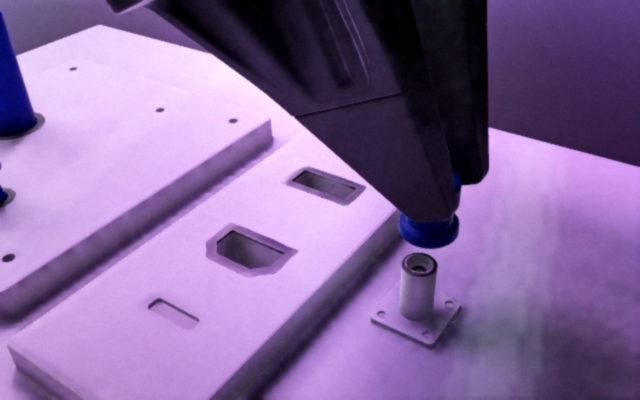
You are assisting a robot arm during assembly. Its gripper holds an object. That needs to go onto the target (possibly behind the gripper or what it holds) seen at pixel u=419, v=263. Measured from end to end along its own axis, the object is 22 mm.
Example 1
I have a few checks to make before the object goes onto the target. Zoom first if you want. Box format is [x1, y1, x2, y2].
[370, 210, 470, 310]
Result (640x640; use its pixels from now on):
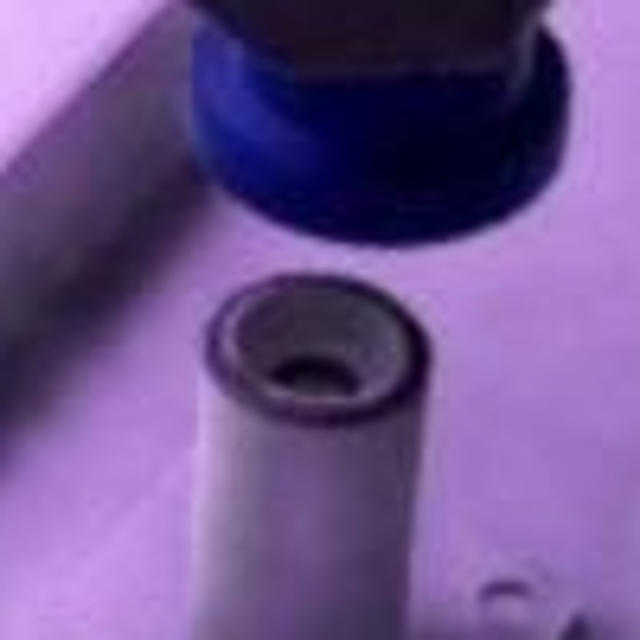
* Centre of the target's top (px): [317, 340]
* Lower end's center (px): [373, 134]
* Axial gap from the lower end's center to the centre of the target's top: 2.8 mm
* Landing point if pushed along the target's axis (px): [368, 192]

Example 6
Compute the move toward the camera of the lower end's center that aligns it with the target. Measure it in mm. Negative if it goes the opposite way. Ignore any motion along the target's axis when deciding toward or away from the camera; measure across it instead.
9.0

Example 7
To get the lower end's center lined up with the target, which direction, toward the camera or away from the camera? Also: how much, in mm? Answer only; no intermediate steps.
Toward, 9.0 mm
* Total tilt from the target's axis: 2°
